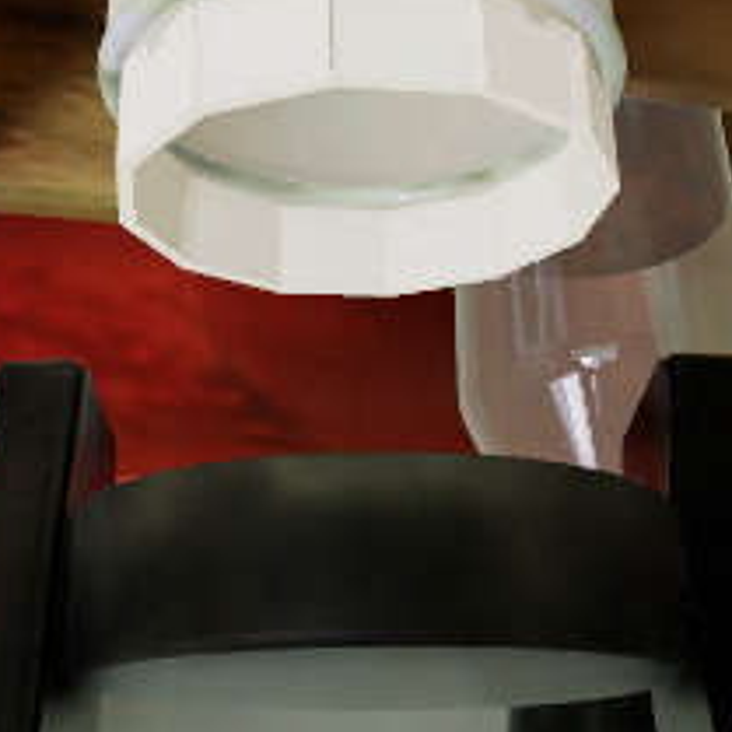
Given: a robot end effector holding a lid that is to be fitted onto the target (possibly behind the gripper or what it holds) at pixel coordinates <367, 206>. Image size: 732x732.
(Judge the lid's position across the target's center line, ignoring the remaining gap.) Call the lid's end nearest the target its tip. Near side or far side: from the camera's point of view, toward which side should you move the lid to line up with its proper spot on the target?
Near side
